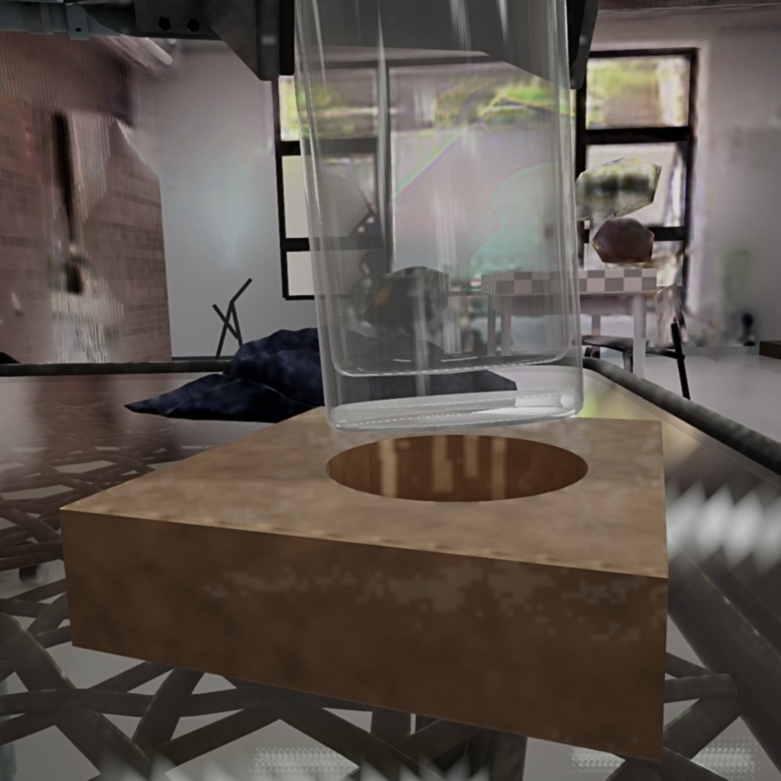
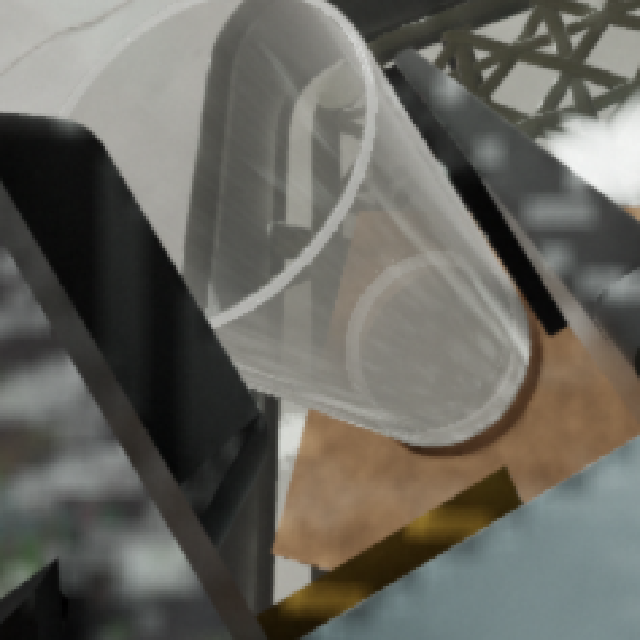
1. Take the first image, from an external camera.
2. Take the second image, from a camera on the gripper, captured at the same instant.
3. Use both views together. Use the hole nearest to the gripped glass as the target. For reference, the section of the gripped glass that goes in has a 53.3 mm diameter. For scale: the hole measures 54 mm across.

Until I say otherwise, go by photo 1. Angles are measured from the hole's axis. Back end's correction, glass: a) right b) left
a
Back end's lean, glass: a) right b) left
b
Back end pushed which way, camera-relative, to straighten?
Toward the camera.
